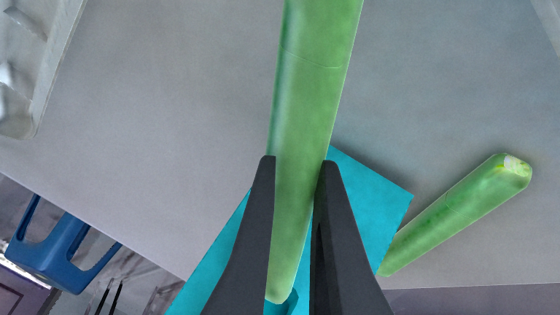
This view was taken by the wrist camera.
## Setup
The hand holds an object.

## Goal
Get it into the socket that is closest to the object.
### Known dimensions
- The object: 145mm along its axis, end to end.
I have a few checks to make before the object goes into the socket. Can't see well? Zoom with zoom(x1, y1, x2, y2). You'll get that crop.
zoom(170, 165, 320, 315)
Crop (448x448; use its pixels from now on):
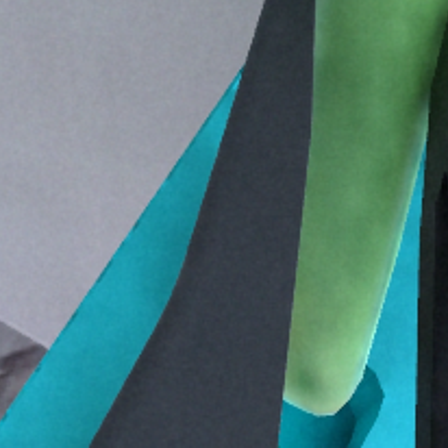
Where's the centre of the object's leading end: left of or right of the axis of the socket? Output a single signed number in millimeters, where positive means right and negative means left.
-2
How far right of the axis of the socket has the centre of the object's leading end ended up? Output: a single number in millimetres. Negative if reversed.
-2
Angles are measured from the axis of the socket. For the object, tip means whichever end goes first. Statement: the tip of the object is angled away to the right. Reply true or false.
true
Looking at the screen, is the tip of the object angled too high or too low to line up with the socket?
Too low
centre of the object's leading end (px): (302, 377)
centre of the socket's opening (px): (304, 391)
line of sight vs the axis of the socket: 15°
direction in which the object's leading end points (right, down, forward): [-0.10, 0.67, 0.74]
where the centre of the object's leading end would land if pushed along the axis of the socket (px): (292, 389)
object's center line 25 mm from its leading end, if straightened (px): (340, 328)
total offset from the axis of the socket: 2 mm
